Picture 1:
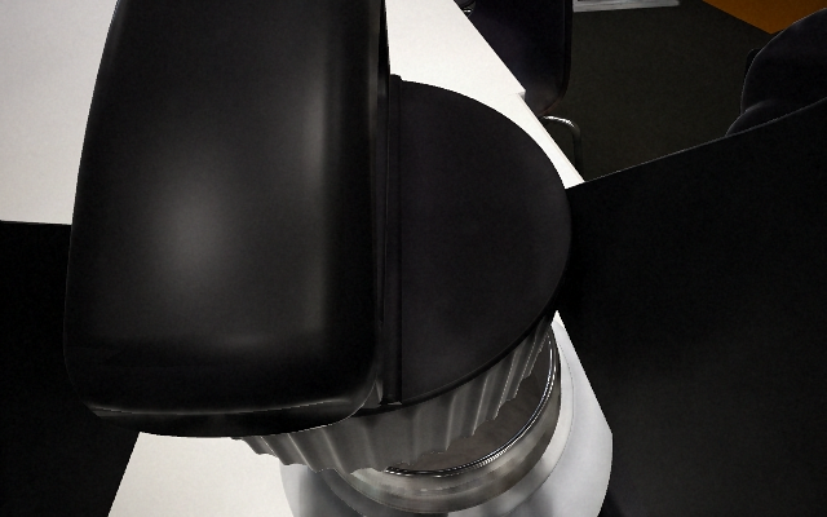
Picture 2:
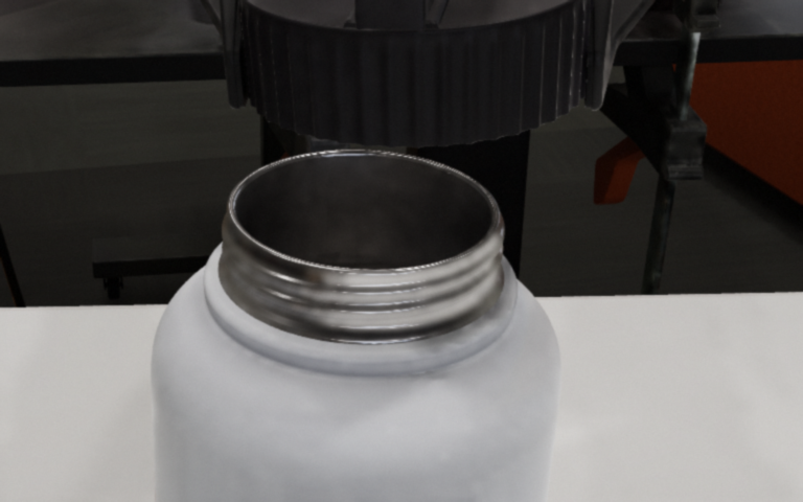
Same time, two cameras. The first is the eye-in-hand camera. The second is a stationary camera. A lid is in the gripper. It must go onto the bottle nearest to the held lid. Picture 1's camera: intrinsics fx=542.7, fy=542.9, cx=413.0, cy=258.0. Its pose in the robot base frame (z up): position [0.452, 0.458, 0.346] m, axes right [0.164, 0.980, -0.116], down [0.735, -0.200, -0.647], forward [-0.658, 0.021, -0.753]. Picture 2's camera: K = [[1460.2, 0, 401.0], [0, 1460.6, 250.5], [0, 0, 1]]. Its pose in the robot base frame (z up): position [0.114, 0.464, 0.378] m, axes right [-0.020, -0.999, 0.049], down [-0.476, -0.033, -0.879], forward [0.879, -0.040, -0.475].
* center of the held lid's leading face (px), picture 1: (362,287)
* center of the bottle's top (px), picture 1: (427,349)
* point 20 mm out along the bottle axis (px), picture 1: (417,296)
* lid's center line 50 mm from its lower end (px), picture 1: (316,33)
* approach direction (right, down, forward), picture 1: [0.12, 0.65, 0.75]
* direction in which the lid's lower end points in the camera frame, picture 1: [0.03, 0.62, 0.78]
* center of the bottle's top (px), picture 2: (364,204)
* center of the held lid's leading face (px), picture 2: (417,86)
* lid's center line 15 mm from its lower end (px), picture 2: (415,13)
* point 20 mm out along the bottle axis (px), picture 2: (368,116)
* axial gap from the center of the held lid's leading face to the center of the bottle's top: 26.7 mm
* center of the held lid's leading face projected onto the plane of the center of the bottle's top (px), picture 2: (410,205)
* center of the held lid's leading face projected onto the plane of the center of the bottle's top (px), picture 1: (384,359)

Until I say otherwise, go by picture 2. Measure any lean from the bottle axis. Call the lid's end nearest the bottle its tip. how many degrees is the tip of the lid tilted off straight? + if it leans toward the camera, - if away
+3°

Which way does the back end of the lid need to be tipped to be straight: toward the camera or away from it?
The back end needs to be tipped toward the camera.

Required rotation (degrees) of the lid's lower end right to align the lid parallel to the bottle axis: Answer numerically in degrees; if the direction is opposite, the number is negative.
-5

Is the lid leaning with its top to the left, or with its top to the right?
Top to the left

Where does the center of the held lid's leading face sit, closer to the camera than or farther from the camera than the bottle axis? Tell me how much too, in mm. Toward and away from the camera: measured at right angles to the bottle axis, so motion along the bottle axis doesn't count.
farther, 0.8 mm

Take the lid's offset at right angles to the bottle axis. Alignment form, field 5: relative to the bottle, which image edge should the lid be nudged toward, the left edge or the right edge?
Left edge

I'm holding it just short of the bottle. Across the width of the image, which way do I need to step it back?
To the left.
